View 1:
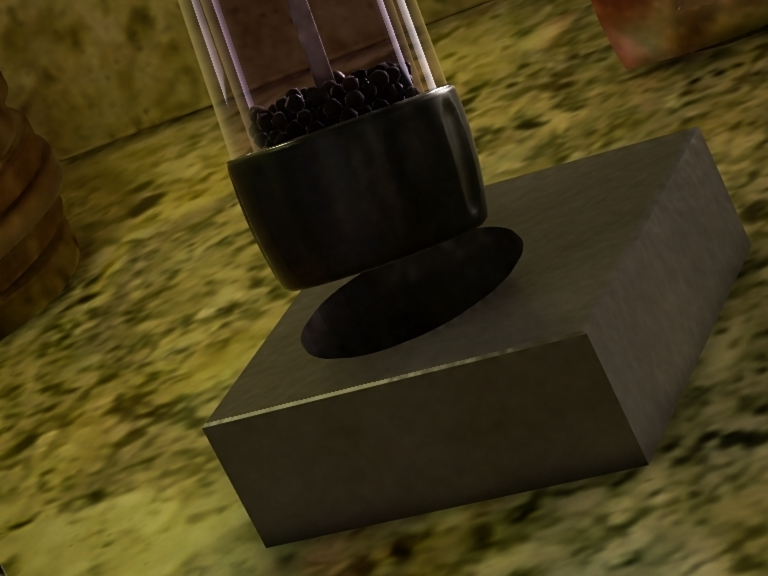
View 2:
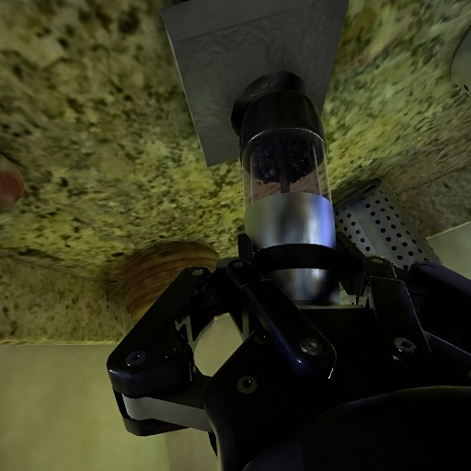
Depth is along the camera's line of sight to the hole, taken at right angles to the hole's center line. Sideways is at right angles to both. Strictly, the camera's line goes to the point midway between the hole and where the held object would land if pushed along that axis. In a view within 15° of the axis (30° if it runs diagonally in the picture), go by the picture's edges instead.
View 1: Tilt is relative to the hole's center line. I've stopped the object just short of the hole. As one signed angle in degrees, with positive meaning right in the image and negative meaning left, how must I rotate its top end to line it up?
-7°

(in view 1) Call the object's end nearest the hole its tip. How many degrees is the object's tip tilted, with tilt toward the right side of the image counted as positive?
-7°

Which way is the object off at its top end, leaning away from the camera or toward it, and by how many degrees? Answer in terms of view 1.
Away from the camera, 16°

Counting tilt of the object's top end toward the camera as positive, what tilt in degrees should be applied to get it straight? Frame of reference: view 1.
16°

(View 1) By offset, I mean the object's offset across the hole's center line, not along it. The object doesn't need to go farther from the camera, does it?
Yes, it does.

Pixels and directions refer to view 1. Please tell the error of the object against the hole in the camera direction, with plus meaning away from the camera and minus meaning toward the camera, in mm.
-3.1 mm

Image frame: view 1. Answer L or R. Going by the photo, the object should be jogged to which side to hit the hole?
R
